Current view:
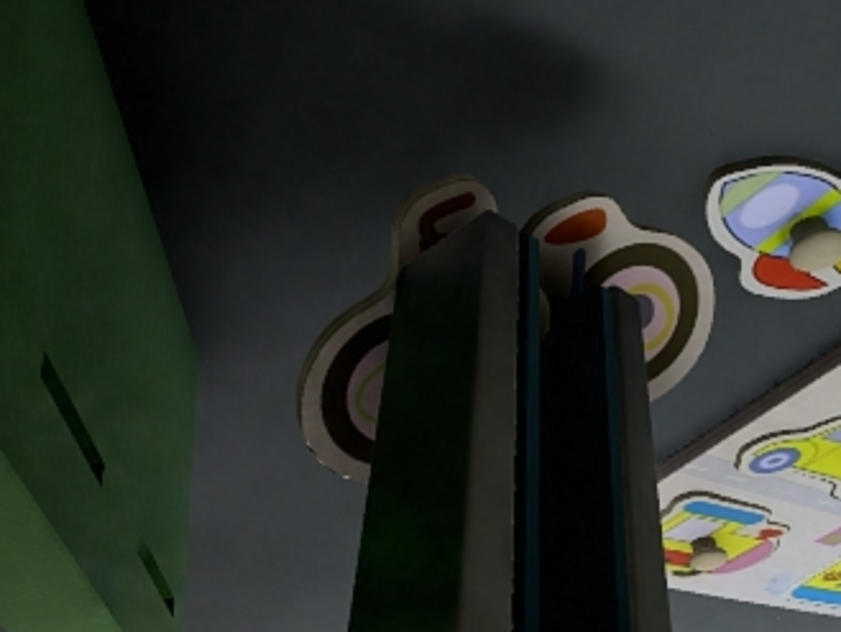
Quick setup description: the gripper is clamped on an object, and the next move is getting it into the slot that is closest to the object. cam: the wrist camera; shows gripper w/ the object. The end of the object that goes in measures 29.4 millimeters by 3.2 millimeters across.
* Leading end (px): (298, 415)
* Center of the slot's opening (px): (75, 423)
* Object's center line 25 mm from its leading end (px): (458, 375)
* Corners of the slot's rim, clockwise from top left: (44, 349), (104, 463), (101, 487), (40, 375)
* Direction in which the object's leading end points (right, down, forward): [-0.93, 0.18, -0.34]
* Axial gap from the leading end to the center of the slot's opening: 30.4 mm
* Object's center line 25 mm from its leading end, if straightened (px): (469, 397)
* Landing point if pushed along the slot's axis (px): (81, 438)
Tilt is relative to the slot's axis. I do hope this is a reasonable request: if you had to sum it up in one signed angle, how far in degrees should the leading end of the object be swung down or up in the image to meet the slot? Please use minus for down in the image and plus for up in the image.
+7.9°
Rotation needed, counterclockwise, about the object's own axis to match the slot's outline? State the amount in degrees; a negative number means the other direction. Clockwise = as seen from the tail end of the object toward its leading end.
27.7
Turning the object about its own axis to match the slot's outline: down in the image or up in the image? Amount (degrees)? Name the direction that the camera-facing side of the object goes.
27.7 degrees down
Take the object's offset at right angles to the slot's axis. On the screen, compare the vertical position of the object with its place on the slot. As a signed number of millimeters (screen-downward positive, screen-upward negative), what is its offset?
+2.1 mm
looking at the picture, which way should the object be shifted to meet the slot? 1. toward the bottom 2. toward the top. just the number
2
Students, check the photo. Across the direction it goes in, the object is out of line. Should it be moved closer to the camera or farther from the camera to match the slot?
Closer
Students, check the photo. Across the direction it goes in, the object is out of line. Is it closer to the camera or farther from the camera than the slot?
Farther
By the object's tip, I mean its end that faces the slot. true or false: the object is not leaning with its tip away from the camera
true
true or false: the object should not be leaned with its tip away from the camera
false
